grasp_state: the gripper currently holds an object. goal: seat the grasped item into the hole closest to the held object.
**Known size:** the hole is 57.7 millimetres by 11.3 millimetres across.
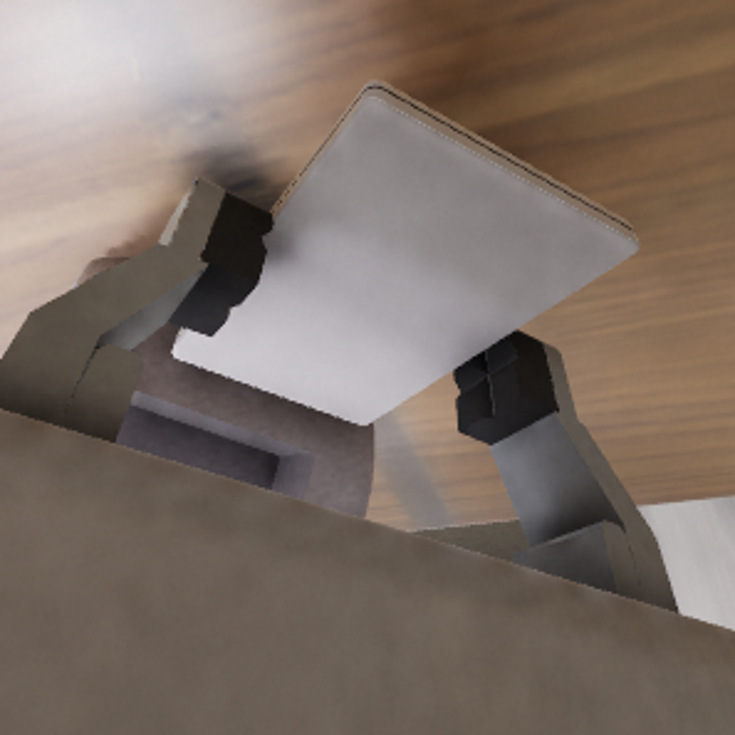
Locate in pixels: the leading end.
(272, 383)

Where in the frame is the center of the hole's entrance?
(197, 441)

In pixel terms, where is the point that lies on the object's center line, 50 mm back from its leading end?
(398, 274)

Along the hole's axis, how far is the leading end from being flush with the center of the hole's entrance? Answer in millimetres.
Unclear when looking along the axis: roughly 0 to 16 mm. A side view would help.

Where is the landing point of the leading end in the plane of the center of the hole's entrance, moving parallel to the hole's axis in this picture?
(261, 388)

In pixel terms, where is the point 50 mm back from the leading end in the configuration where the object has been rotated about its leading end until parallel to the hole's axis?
(363, 346)

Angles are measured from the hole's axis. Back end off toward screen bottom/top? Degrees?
Toward screen top, 16.7°

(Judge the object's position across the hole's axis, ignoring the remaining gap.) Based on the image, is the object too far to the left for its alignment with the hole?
No

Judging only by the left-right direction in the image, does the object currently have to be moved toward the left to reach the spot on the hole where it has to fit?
Yes

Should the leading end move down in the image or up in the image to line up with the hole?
Down

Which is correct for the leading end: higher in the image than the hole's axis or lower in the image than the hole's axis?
Higher

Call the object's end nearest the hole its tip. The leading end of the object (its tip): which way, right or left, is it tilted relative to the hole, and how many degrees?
Left, 10.0°

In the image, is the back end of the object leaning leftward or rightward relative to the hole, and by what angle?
Rightward, 10.0°

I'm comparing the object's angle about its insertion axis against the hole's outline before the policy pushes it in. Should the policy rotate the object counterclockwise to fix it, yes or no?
No.

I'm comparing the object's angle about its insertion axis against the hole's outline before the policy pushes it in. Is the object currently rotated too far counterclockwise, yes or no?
Yes.
